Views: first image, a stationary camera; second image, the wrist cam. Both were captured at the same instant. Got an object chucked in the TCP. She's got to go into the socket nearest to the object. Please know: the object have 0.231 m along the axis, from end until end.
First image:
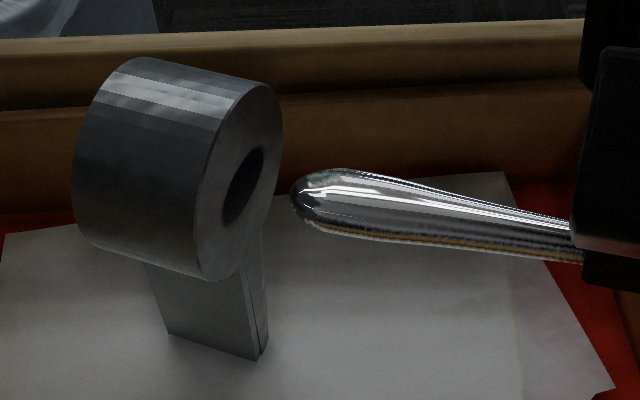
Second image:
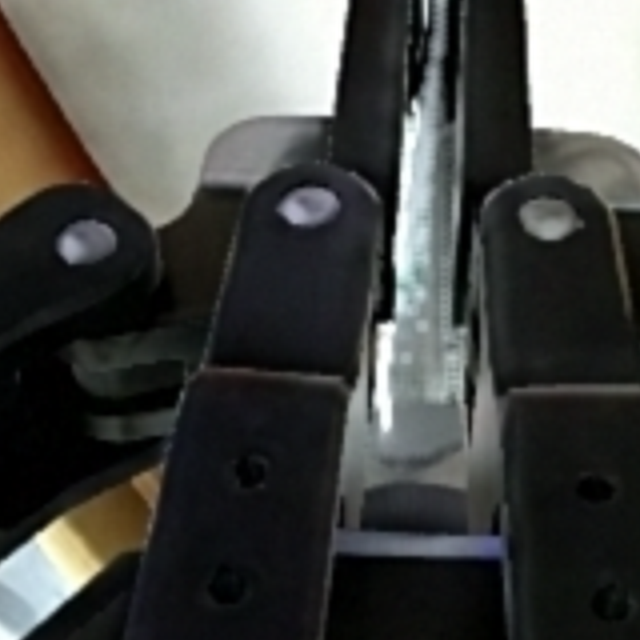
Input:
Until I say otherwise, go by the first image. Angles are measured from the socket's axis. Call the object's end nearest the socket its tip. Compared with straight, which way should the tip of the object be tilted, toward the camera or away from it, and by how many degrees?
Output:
Toward the camera, 4°

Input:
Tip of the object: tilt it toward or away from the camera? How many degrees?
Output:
Toward, 4°

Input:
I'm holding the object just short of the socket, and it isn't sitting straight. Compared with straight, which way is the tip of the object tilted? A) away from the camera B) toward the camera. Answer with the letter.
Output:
A

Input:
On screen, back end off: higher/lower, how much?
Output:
Higher, 3°

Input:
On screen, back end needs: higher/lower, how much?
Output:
Lower, 3°

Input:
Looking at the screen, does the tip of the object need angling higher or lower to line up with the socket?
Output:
Higher

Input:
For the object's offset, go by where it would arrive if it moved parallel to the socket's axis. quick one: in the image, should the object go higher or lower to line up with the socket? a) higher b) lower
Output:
b

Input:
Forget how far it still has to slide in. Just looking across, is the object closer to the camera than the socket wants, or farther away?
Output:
farther away

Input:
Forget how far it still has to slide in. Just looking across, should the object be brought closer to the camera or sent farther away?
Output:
closer

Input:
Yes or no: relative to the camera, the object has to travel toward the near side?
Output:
Yes
